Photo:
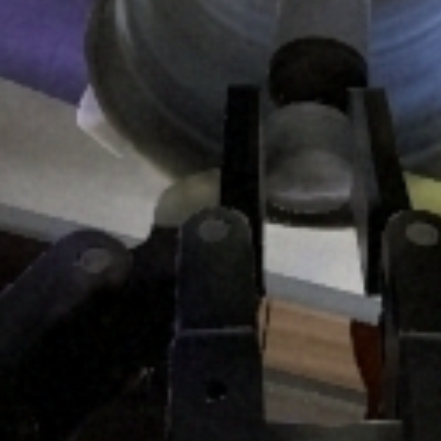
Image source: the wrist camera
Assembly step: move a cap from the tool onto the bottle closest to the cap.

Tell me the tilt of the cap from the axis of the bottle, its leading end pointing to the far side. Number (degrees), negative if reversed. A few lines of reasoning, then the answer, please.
If it were straight, the cap would be seen about 48° from end-on
It's seen about 48° from end-on
Its back end leans 48 - 48 = 0°
=> 0

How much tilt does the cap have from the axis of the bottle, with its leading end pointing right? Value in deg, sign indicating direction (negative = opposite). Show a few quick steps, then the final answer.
Leading end at (306, 135)
10 mm back along its center line: (308, 171)
If it were straight, that would be at (303, 170)
The difference has a component of 5.1 px right
At about 4.78 px/mm, that's 5.1 / 4.78 = 1.1 mm
Its back end leans asin(1.1 / 10) = 6° that way, so its leading end points left
=> -6

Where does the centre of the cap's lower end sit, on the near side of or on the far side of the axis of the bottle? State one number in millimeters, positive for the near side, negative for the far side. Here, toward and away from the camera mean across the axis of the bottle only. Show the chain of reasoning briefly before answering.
Leading end at (306, 135), bottle at (314, 117)
Gap along the axis ≈ 4.8 mm
Pushed straight on, it lands at (307, 119)
Its miss has a component of 2.3 px to the far side
Scale that way ≈ 3.08 px/mm
Offset = 2.3 / 3.08 = 0.7 mm
=> -0.7

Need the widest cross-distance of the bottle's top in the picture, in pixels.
72

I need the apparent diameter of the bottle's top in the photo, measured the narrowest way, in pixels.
50

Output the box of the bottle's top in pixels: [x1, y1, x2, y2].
[279, 92, 350, 142]

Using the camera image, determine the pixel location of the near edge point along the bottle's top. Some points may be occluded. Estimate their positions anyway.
(316, 92)

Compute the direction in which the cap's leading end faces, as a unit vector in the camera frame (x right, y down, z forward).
[0.04, -0.64, 0.77]

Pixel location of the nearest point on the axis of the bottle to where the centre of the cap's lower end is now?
(313, 133)
